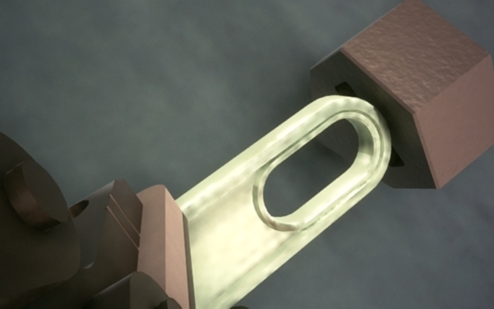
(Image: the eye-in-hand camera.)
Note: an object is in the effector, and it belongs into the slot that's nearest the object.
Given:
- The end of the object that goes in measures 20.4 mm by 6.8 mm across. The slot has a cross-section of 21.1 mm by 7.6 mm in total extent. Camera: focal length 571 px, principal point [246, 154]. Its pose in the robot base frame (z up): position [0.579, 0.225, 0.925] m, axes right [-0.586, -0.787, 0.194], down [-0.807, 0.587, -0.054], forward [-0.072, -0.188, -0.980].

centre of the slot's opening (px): [368, 125]
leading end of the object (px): [377, 119]
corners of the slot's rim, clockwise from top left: [333, 87], [346, 80], [406, 166], [389, 167]
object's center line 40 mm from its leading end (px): [215, 244]
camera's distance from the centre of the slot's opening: 12.1 cm
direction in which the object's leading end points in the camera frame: [0.78, -0.58, 0.23]
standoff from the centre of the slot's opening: 0.3 mm
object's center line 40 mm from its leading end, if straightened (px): [215, 244]

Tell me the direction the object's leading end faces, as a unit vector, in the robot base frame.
[-0.01, -1.00, -0.04]

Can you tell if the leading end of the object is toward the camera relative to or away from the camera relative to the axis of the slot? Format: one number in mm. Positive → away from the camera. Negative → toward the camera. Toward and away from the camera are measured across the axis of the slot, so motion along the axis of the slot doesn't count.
-6.3

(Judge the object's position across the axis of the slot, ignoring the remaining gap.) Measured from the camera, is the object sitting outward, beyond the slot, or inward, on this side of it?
Inward

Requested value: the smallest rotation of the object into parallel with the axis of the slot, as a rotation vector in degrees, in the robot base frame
[-2, 0, 0]

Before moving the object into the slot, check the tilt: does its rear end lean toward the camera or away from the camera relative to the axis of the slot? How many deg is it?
toward, 2°

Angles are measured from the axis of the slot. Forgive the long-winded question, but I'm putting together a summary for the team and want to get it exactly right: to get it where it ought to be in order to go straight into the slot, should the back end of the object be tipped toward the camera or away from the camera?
Away

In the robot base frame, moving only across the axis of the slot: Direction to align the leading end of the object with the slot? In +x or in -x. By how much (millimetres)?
-x, 1.0 mm

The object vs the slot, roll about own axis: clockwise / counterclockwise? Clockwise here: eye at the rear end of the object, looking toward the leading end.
clockwise

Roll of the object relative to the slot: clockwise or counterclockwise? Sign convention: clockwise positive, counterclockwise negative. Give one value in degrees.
16

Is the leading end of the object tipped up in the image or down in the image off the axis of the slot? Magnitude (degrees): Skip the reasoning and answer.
0°
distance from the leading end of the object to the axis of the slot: 6.3 mm
